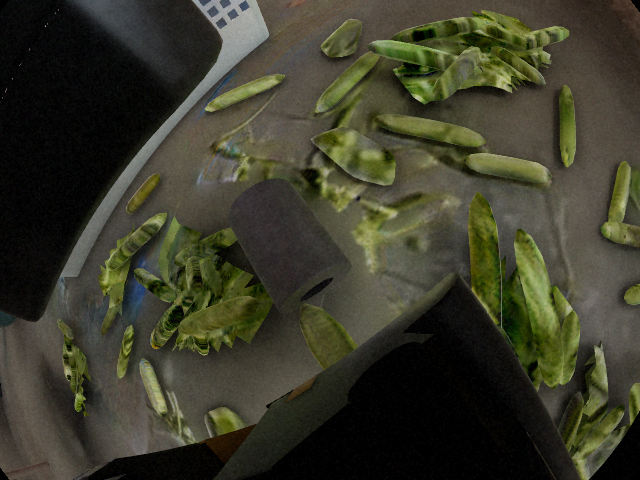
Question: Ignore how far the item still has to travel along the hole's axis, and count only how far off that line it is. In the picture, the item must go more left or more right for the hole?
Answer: More right
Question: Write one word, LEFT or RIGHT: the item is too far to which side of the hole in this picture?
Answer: LEFT
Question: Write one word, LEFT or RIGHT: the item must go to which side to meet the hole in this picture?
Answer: RIGHT
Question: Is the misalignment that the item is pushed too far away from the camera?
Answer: No
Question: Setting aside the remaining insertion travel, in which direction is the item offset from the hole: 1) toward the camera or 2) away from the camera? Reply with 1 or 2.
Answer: 1
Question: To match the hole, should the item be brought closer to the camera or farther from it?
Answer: Farther
